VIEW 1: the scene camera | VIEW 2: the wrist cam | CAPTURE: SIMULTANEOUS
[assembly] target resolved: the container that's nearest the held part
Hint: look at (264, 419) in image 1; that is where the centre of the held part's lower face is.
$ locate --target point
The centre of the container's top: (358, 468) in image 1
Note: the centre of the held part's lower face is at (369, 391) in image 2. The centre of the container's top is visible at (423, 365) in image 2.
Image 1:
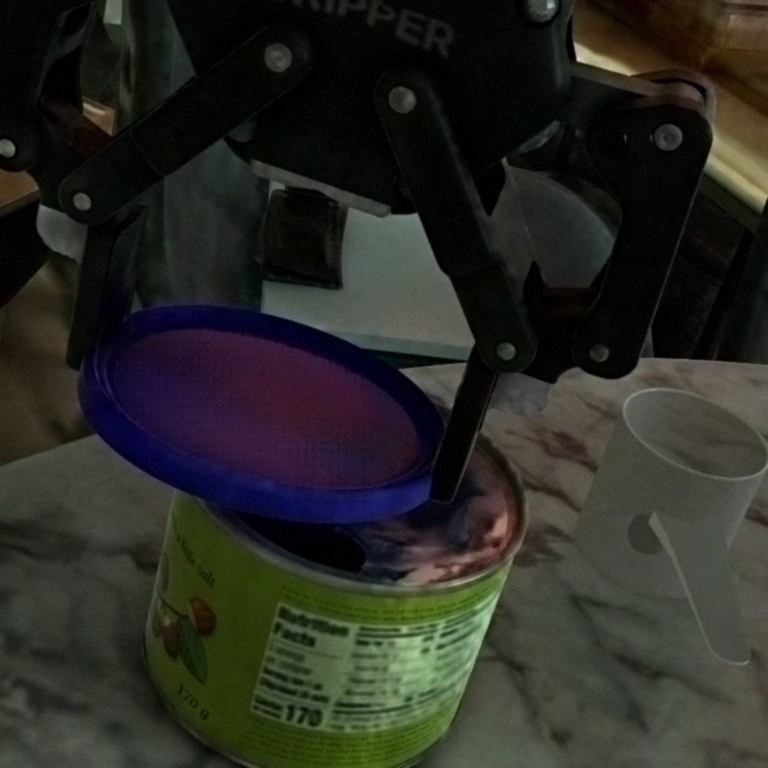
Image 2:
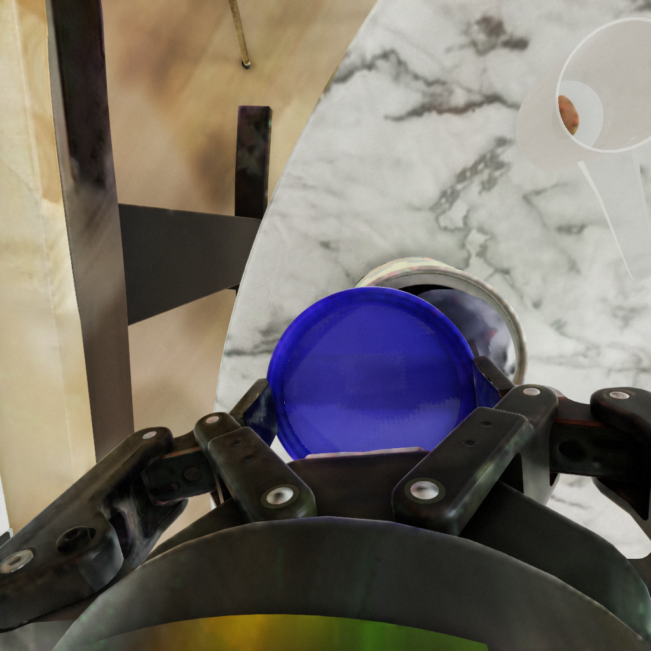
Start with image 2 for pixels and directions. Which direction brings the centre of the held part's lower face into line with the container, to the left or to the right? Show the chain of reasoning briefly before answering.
Leading end at (369, 391), container at (423, 365)
Gap along the axis ≈ 8.5 mm
Pushed straight on, it lands at (369, 383)
Its miss has a component of 55.6 px to the left
Scale that way ≈ 2.35 px/mm
Offset = 55.6 / 2.35 = 23.7 mm
Answer: Right
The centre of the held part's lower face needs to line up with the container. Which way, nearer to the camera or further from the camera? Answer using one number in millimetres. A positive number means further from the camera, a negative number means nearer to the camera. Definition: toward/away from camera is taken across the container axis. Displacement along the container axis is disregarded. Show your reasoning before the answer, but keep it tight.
Image 2: leading end at (369, 391), container at (423, 365)
Image 1: leading end at (264, 419), container at (358, 468)
Let g be the gap along the axis, d the offset away from image 2's camera, and s the offset to the right in image 2
s ≈ -23.7 mm
In image 2 it looks 3.9 mm out along the axis: 0.35 g + 0.92 d + 0.19 s = 3.9
In image 1 it looks 4.9 mm out along the axis: 0.82 g - 0.57 d - 0.05 s = 4.9
Solving: g = 8.6 mm, d = 5.9 mm
Answer: -5.9
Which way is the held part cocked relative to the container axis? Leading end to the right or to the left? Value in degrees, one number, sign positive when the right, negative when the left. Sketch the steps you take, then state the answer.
Leading end at (369, 391)
10 mm back along its center line: (368, 398)
If it were straight, that would be at (368, 401)
The difference has a component of 0.5 px to the right
At about 2.56 px/mm, that's 0.5 / 2.56 = 0.2 mm
Its tail end leans asin(0.2 / 10) = 1° that way, so its leading end points to the left
Answer: -1
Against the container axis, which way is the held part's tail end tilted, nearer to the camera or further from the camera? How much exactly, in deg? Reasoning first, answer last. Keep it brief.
If it were straight, the held part would be seen about 24° from end-on
It's seen about 16° from end-on
Its tail end leans 24 - 16 = 8° nearer to the camera, so its leading end points further from the camera
Answer: Nearer, 8°
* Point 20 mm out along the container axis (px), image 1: (378, 399)
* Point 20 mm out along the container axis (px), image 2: (429, 383)
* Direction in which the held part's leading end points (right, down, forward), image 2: [0.13, -0.11, 0.98]
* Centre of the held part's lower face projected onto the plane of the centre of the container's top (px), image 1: (257, 448)
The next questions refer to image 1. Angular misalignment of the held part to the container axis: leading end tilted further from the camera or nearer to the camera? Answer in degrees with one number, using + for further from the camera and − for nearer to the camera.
-7
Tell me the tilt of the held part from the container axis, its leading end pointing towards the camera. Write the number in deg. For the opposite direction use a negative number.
7
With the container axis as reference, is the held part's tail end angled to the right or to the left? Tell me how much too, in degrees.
Right, 2°
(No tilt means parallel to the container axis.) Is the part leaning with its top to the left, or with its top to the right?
Top to the right
